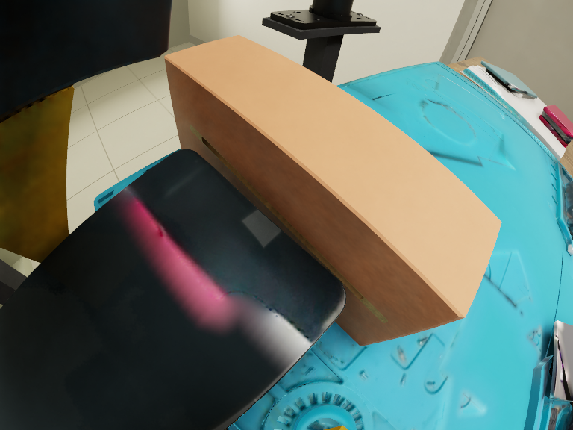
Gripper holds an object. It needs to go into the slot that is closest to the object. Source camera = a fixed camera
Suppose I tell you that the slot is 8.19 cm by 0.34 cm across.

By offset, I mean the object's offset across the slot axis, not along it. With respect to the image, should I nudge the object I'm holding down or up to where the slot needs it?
down
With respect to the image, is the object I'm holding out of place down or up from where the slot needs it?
up
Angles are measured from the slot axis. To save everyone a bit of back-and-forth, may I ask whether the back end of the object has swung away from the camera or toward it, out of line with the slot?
Away
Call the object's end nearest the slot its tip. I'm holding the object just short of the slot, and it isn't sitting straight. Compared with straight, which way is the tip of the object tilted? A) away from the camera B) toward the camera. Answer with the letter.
B
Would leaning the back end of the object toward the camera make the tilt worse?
No
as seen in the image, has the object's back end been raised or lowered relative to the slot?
it's been lowered.
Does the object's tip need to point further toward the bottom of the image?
Yes
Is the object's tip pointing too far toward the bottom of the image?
No
